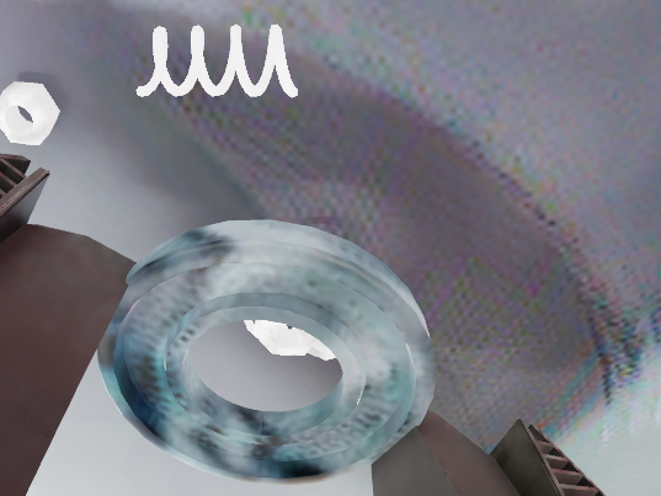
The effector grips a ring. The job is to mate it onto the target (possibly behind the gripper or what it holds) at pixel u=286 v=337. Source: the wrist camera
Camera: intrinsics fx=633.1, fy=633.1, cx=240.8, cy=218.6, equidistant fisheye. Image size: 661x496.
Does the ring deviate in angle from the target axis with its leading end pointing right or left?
left
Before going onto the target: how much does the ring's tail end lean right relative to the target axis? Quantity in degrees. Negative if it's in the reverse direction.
3
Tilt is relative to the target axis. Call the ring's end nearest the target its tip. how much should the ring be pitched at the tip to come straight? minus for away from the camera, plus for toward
+5°
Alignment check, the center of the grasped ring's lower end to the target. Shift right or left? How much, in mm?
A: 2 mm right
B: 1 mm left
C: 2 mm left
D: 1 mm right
A
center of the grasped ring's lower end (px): (266, 358)
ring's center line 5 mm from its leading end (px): (262, 383)
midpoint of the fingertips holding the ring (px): (260, 343)
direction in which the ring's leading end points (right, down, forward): [0.14, -0.51, 0.85]
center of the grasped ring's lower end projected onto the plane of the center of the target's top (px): (272, 332)
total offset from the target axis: 2 mm
